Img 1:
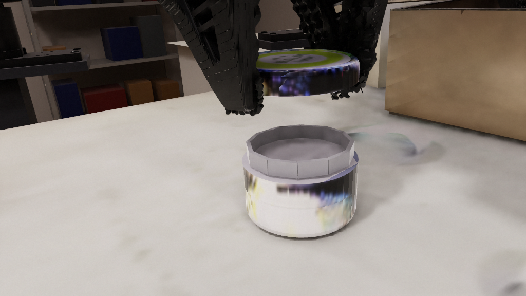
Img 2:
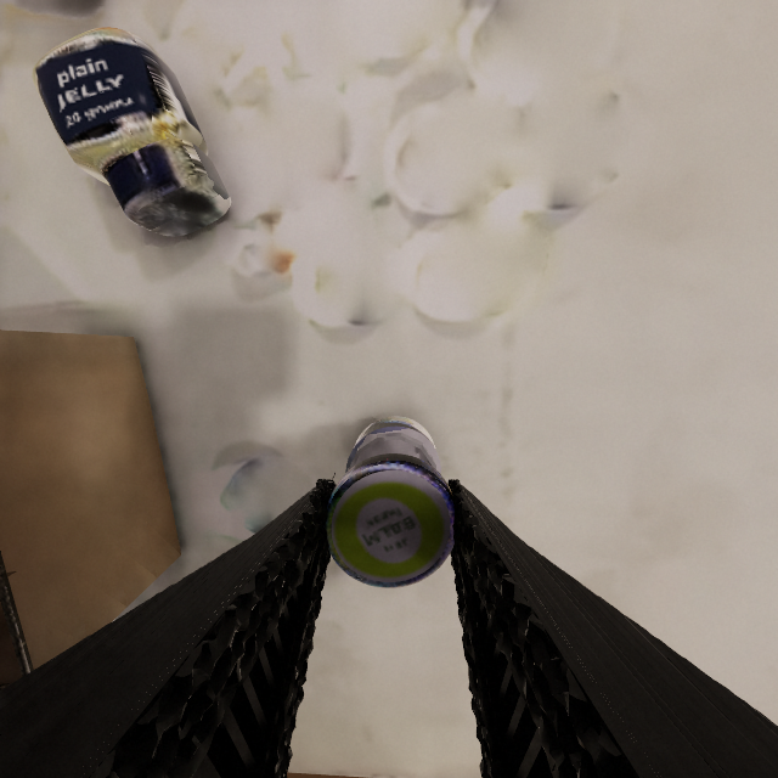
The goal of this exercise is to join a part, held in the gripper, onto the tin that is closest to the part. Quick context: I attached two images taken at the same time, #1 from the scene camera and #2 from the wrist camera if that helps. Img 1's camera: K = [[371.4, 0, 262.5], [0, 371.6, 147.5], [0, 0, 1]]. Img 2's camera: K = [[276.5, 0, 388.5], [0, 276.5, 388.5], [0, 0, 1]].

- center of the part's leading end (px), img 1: (293, 80)
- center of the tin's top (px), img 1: (299, 140)
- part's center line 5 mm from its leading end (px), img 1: (293, 64)
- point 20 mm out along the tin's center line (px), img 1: (298, 80)
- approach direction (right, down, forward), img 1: [0.06, 0.93, 0.37]
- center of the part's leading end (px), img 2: (390, 515)
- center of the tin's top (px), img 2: (392, 479)
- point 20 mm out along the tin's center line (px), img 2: (391, 508)
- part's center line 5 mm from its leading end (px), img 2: (390, 524)
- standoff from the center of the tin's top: 20 mm
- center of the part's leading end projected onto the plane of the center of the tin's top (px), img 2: (391, 485)
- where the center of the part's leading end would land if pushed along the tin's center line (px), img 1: (295, 138)
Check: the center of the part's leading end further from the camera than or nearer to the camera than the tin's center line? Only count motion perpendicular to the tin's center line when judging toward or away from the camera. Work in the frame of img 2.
further
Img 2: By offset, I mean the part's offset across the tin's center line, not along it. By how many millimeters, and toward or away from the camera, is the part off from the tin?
2 mm away from the camera.
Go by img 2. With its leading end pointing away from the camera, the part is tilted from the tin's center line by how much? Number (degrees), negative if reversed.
1
